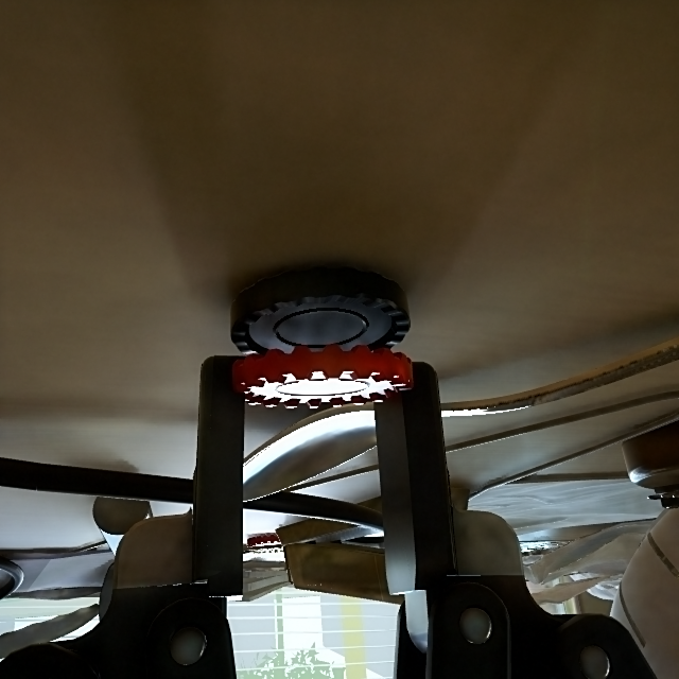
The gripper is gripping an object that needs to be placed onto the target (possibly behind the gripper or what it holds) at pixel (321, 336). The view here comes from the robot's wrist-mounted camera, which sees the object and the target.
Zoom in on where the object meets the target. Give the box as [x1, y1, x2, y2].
[170, 210, 490, 530]
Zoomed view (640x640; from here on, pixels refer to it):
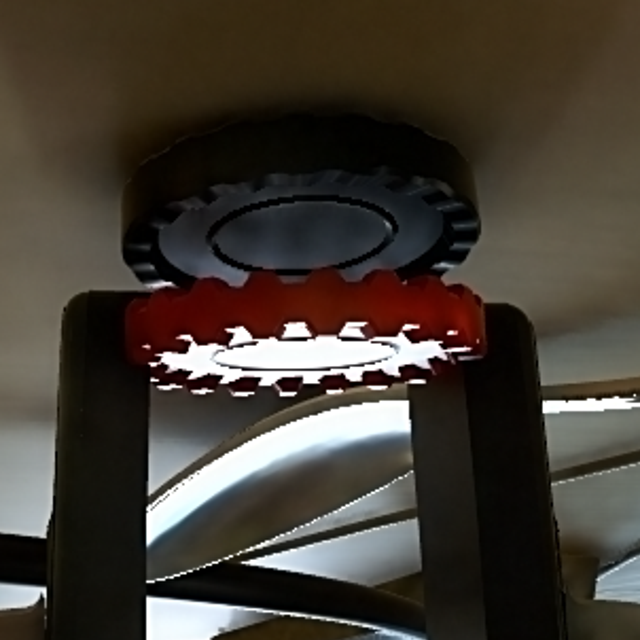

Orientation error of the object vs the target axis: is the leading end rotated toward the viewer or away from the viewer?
Toward

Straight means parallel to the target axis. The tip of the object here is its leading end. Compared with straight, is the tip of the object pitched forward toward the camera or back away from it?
The tip is pitched forward toward the camera.

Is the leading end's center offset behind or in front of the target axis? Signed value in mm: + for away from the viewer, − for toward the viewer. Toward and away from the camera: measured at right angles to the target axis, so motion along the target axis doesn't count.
1.7

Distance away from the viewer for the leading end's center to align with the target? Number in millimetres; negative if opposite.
-1.7

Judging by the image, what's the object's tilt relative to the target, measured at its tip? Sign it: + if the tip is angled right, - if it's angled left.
2°

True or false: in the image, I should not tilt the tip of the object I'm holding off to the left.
False

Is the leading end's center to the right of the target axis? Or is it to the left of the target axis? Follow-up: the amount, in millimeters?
0.4 mm left

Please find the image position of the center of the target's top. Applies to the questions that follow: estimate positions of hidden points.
(303, 253)

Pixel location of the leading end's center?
(302, 309)

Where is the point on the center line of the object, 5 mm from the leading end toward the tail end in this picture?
(304, 365)

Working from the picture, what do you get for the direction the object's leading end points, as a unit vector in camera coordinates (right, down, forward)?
[-0.04, -0.97, 0.24]

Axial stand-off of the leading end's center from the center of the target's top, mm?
4.7 mm

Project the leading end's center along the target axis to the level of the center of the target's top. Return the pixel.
(299, 261)

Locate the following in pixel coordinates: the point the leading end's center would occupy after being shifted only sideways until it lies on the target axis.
(306, 302)

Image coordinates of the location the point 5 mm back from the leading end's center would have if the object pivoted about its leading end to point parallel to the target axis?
(306, 363)
